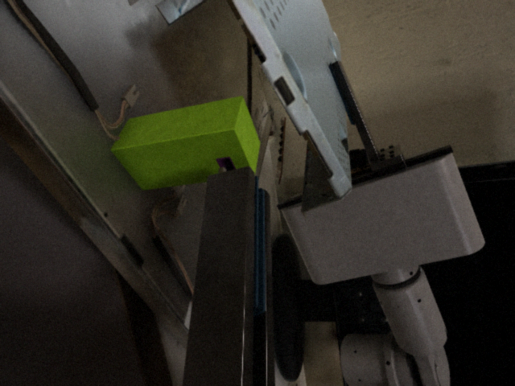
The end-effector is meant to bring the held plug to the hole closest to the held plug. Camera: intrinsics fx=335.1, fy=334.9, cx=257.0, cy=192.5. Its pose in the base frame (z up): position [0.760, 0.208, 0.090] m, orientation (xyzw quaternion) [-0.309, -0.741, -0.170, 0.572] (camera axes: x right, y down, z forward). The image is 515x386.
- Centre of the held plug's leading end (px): (225, 171)
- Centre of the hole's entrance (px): (227, 166)
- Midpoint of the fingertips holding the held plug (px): (239, 187)
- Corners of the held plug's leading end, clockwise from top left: (218, 168), (223, 166), (232, 173), (226, 175)
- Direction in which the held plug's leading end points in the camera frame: [0.08, -0.84, 0.54]
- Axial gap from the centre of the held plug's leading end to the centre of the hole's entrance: 6.6 mm
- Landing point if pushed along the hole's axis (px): (227, 161)
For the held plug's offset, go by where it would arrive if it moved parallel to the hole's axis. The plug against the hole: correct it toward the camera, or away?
away
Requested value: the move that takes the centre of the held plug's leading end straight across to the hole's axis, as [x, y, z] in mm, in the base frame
[-0.4, 3.1, -1.6]
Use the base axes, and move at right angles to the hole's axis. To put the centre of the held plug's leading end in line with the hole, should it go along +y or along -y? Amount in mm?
+y, 3.1 mm
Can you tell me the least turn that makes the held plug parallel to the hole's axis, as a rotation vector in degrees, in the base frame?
[0, -1, -8]
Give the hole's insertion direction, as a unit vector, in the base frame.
[-0.99, -0.14, 0.00]
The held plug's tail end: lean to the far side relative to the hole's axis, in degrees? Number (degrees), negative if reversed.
7.5
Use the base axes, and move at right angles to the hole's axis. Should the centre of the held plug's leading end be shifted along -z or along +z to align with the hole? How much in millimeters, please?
-z, 1.6 mm
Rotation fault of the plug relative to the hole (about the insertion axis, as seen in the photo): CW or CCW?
CCW
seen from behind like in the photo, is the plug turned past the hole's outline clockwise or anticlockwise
anticlockwise
